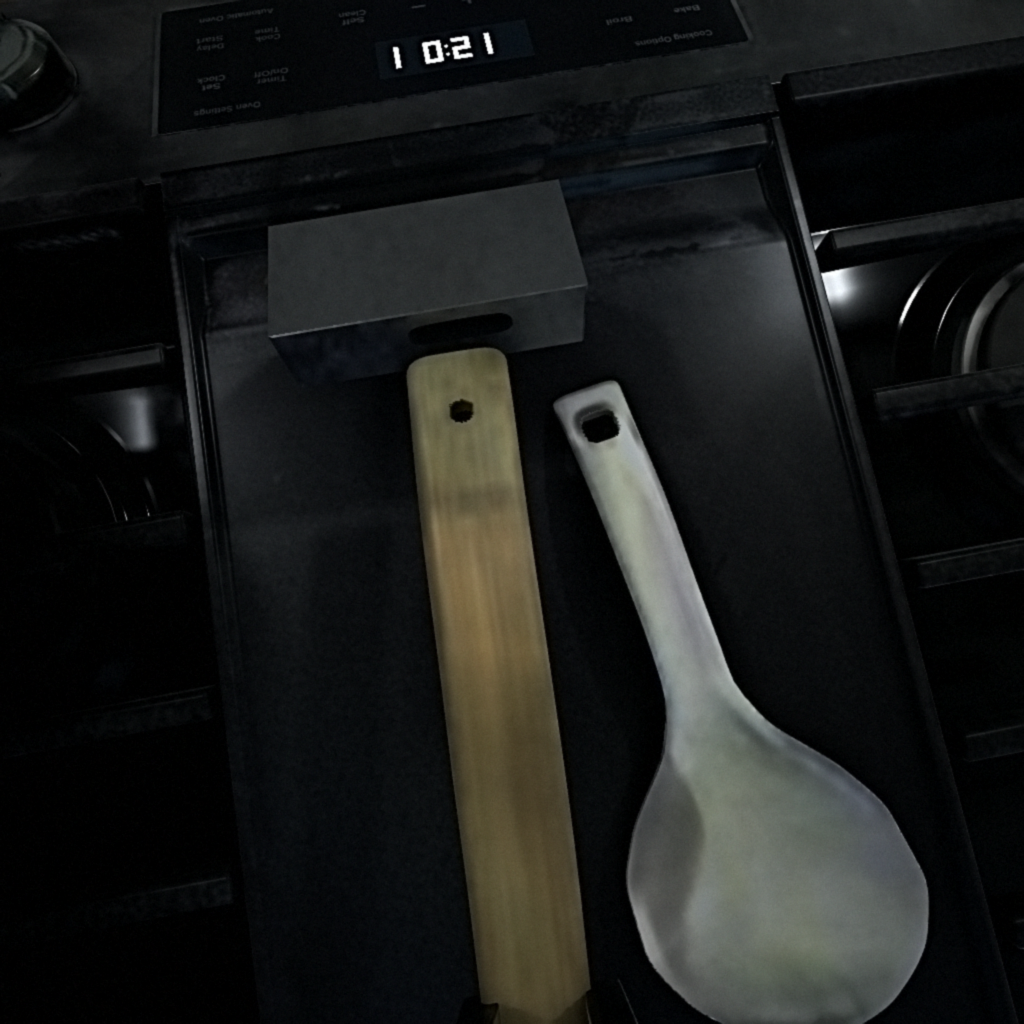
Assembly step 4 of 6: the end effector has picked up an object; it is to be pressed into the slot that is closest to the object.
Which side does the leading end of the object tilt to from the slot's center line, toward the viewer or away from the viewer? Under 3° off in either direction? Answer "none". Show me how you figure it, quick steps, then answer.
If it were straight, the object would be seen about 51° from end-on
It's seen about 55° from end-on
Its tail end leans 55 - 51 = 4° away from the viewer, so its leading end points toward the viewer
Answer: Toward

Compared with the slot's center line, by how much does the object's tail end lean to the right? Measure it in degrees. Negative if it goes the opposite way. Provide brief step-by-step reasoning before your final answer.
Leading end at (455, 357)
50 mm back along its center line: (480, 536)
If it were straight, that would be at (482, 531)
The difference has a component of 2.9 px to the left
At about 4.34 px/mm, that's 2.9 / 4.34 = 0.7 mm
Its tail end leans asin(0.7 / 50) = 1° that way, so its leading end points to the right
Answer: -1

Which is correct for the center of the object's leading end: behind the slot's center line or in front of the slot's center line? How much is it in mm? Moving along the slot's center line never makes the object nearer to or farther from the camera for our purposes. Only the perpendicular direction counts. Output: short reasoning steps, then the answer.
Leading end at (455, 357), slot at (460, 329)
Gap along the axis ≈ 7.0 mm
Pushed straight in, it lands at (452, 336)
Its miss has a component of 6.2 px away from the viewer
Scale that way ≈ 2.59 px/mm
Offset = 6.2 / 2.59 = 2.4 mm
Answer: Behind, 2.4 mm

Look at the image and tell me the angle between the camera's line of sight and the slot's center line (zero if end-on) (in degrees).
49°

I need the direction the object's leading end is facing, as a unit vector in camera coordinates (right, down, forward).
[-0.15, -0.92, 0.35]
